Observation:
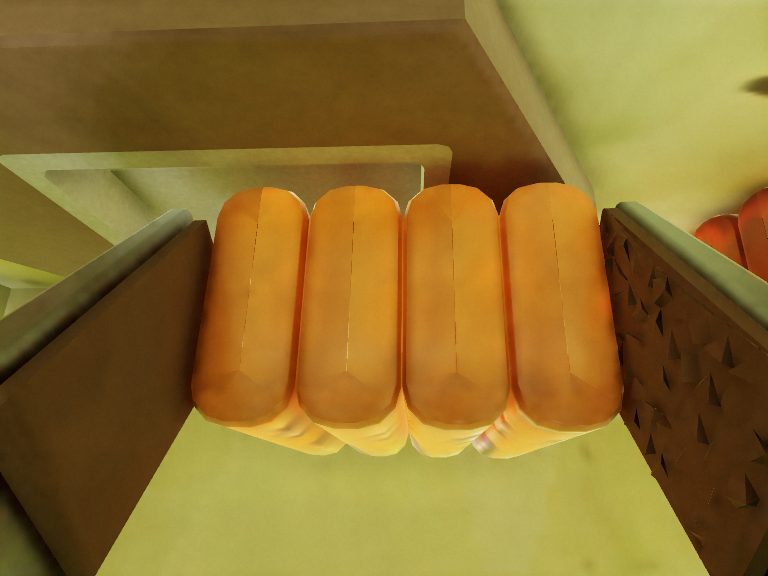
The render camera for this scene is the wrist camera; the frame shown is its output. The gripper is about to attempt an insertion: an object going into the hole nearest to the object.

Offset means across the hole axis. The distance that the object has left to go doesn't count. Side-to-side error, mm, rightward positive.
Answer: 30 mm

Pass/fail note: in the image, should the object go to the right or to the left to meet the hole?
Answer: To the left

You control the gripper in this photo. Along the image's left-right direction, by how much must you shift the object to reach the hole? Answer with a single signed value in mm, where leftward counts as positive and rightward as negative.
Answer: +30 mm

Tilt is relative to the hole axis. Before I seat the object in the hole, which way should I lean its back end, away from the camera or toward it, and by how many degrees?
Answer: Away from the camera, by 3 degrees.

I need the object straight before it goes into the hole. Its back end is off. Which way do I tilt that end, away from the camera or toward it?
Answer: Away from the camera.

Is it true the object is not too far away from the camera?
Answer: Yes

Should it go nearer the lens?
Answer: No

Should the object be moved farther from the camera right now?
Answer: Yes
